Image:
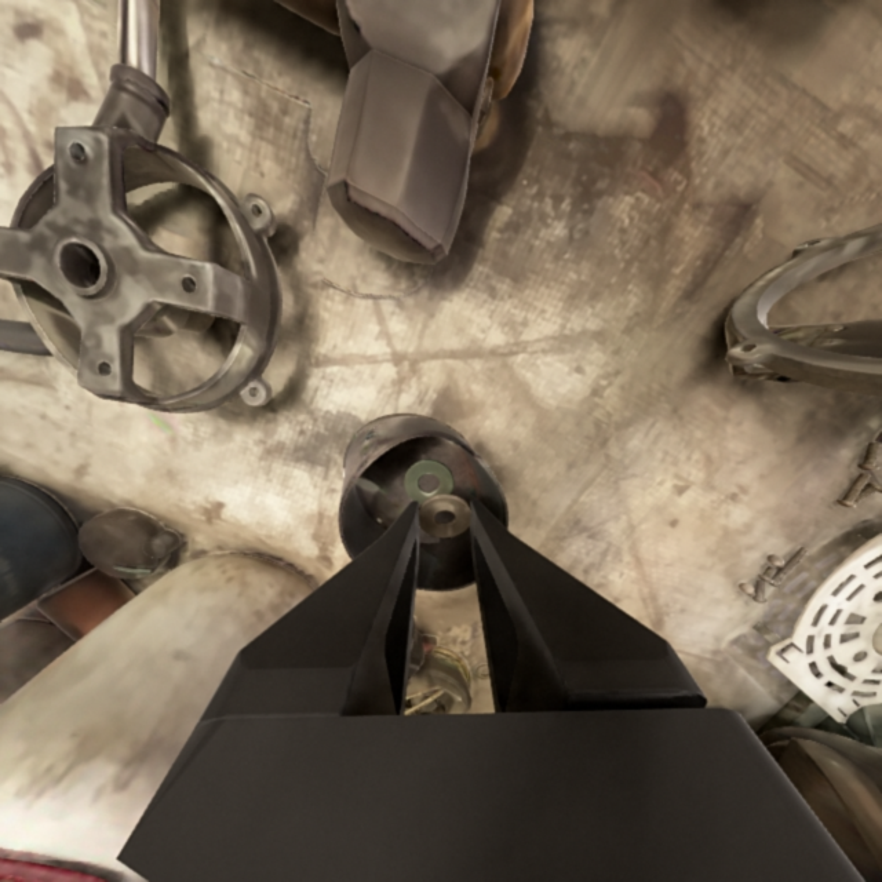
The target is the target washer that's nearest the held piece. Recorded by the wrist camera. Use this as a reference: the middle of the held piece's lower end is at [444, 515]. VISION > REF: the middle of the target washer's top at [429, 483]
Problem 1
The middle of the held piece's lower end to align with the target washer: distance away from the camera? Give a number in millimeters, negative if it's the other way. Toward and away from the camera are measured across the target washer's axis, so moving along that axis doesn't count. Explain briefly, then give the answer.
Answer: Leading end at [444, 515], target washer at [429, 483]
Gap along the axis ≈ 26.4 mm
Pushed straight on, it lands at [443, 487]
Its miss has a component of 3.1 px away from the camera
Scale that way ≈ 1.72 px/mm
Offset = 3.1 / 1.72 = 1.8 mm
So: -1.8
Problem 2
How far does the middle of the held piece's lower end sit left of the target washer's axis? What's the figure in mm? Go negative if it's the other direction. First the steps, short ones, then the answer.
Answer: Leading end at [444, 515], target washer at [429, 483]
Gap along the axis ≈ 26.4 mm
Pushed straight on, it lands at [443, 487]
Its miss has a component of 14.7 px right
Scale that way ≈ 1.9 px/mm
Offset = 14.7 / 1.9 = 7.7 mm
So: -7.7
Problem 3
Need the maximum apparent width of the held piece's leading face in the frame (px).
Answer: 54 px
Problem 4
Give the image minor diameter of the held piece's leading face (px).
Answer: 40 px
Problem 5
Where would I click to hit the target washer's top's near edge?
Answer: [429, 460]
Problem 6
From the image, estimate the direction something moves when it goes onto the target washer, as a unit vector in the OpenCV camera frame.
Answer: [0.00, -0.29, 0.96]
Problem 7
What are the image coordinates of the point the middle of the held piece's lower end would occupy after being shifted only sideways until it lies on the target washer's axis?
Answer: [426, 511]
